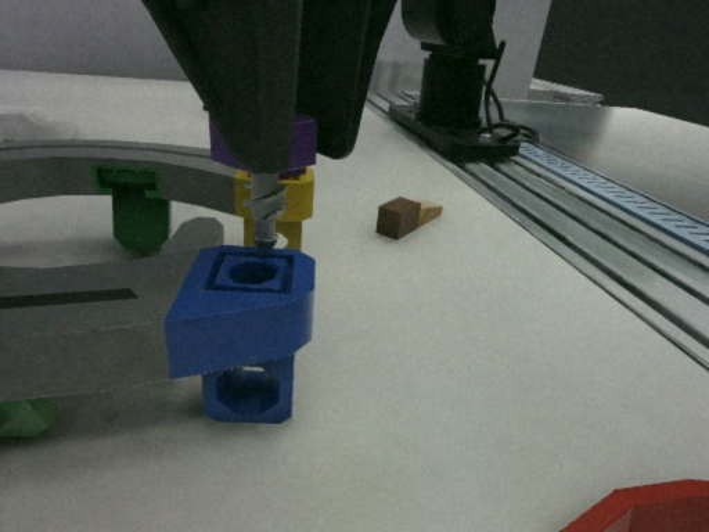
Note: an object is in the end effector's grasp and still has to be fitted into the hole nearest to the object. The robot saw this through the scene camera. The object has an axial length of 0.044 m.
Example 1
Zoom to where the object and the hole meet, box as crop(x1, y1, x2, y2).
crop(180, 120, 350, 290)
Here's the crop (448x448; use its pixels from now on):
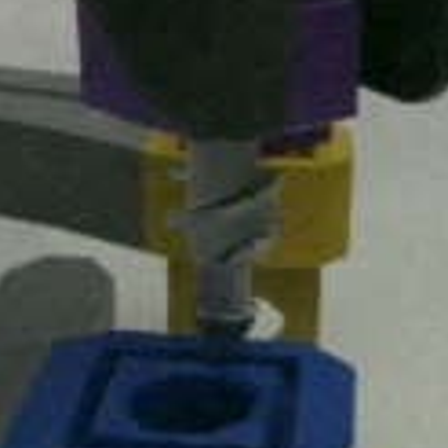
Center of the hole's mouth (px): (188, 397)
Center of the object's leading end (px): (225, 331)
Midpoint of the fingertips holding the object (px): (228, 73)
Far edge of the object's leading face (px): (224, 320)
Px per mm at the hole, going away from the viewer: 5.1
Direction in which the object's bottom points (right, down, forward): [-0.07, 0.90, 0.43]
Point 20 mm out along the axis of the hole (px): (187, 198)
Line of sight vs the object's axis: 66°
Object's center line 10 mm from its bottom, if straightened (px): (225, 241)
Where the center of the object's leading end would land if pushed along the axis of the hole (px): (224, 346)
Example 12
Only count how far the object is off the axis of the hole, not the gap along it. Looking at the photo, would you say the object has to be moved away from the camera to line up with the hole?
No
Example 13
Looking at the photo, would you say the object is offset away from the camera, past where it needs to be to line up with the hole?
Yes
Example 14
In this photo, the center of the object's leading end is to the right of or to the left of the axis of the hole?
Right
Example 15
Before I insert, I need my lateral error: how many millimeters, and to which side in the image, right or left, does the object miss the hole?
3.5 mm, right
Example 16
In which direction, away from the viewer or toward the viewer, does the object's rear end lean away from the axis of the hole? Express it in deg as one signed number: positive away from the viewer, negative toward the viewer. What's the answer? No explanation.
2
